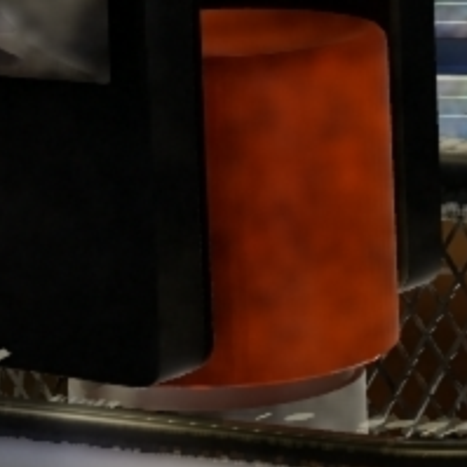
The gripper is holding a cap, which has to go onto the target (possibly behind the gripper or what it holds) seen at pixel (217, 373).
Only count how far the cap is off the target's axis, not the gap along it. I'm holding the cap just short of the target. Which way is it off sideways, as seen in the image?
Right.
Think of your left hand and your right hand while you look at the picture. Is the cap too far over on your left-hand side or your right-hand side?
It's too far over on the right-hand side.
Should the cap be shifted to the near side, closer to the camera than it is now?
No
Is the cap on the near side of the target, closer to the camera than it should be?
Yes
